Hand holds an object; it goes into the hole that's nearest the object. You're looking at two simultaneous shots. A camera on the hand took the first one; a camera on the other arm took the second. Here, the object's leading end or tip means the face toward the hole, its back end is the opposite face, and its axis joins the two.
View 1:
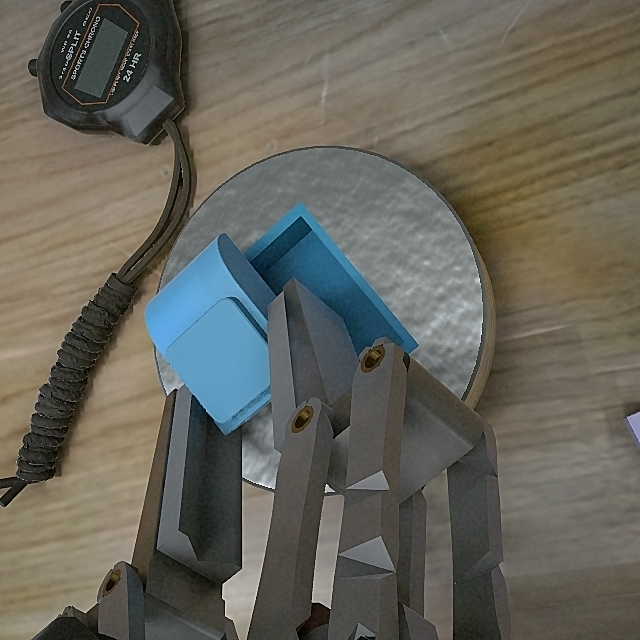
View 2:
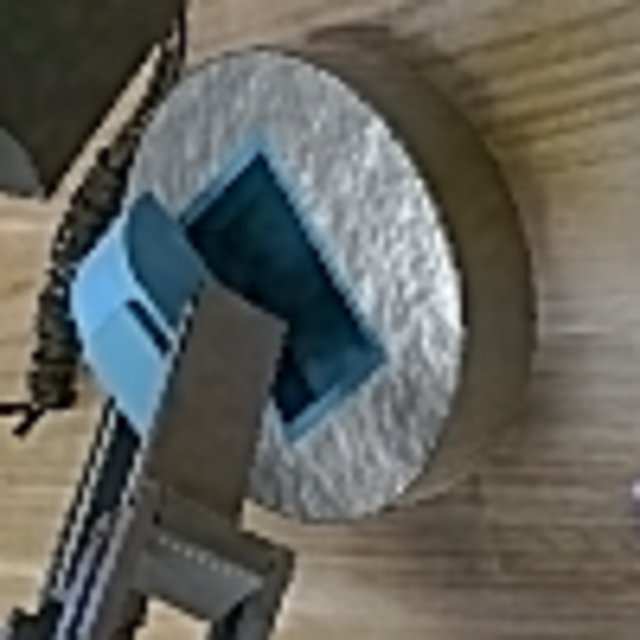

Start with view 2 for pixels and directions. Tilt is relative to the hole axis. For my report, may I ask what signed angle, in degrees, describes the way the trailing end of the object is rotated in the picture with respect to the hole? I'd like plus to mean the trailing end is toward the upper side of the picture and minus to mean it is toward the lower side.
-16°

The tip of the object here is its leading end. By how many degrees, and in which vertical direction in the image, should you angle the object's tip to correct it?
16° down

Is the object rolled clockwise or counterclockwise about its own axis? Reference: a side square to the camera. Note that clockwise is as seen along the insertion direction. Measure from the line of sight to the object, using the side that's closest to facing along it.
Counterclockwise

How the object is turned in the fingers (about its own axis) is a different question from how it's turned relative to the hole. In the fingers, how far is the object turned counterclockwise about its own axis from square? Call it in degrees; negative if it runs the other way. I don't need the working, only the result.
-2

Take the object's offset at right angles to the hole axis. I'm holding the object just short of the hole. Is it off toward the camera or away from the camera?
It's off away from the camera.

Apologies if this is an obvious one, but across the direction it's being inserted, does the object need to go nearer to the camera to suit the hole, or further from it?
nearer
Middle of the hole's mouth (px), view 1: (306, 315)
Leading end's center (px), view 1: (238, 326)
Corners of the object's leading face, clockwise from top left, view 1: (155, 298), (225, 232), (325, 356), (250, 418)
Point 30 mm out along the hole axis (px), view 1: (268, 299)
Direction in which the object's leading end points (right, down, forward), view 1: [0.28, -0.13, 0.95]
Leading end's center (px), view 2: (183, 305)
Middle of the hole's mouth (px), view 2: (273, 290)
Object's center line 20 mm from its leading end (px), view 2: (124, 339)
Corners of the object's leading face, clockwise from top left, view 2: (150, 188), (278, 362), (218, 415), (97, 250)
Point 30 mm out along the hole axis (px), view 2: (176, 306)
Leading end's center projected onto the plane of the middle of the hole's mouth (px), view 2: (223, 298)
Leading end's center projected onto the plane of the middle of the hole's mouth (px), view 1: (255, 331)
